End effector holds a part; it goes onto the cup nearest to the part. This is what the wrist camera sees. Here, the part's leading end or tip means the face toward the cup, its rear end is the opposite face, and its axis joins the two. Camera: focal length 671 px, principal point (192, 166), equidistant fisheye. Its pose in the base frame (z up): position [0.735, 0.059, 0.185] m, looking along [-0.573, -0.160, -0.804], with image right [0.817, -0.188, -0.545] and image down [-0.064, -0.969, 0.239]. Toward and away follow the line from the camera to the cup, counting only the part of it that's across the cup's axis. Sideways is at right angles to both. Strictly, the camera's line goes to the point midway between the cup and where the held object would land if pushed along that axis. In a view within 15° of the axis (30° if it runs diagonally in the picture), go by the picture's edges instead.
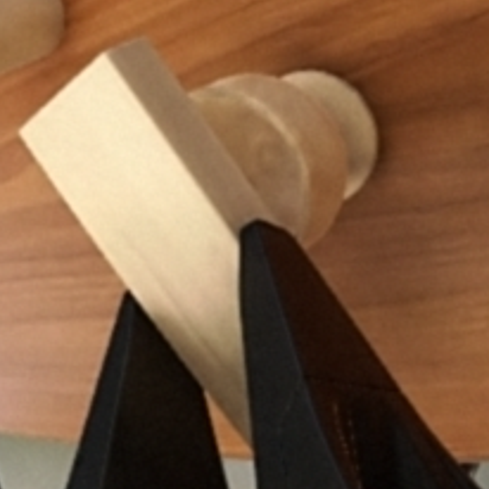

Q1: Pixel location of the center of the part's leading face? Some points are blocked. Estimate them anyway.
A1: (227, 254)

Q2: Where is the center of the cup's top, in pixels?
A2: (218, 187)

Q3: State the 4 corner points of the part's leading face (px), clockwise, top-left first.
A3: (60, 110), (146, 33), (398, 398), (292, 430)

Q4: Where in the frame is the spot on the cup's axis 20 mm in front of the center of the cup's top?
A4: (169, 212)

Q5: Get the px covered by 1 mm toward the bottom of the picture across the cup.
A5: 4.3

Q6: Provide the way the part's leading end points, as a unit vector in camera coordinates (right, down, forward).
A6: [0.46, -0.36, 0.81]

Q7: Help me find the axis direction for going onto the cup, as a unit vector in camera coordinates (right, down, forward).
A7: [0.55, -0.24, 0.80]

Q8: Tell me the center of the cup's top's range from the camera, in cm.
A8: 15.6 cm

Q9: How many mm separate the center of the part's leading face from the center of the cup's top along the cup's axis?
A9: 19 mm

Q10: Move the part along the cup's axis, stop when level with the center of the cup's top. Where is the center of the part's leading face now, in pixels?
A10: (268, 226)

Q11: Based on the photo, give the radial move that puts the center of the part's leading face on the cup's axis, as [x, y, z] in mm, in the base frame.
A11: [-11.4, 9.7, 0.0]

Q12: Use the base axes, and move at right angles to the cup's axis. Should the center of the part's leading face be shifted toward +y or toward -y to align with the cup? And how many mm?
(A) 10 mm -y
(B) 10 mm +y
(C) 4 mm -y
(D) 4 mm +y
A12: B

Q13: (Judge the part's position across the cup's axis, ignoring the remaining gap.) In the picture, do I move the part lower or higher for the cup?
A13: Move it higher in the picture.

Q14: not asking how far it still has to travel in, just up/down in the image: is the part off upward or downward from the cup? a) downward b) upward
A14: a

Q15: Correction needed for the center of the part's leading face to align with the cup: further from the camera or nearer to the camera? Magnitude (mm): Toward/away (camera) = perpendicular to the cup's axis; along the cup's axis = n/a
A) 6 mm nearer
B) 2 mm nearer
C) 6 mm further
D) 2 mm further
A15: C

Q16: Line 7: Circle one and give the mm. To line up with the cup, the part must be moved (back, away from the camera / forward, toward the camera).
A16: Back, away from the camera, 6 mm

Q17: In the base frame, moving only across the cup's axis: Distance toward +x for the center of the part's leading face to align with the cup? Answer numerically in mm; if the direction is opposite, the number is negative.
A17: -11

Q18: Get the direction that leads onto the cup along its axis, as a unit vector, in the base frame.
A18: [0.00, 0.00, -1.00]

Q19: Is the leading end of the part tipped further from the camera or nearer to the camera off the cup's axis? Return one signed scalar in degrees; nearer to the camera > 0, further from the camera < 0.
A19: 0

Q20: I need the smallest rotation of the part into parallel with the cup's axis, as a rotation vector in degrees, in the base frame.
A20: [-8, -4, 0]

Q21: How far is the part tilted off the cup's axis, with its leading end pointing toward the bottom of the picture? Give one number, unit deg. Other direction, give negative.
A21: -9

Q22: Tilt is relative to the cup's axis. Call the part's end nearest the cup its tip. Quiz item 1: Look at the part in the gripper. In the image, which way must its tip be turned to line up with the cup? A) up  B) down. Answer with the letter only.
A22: B
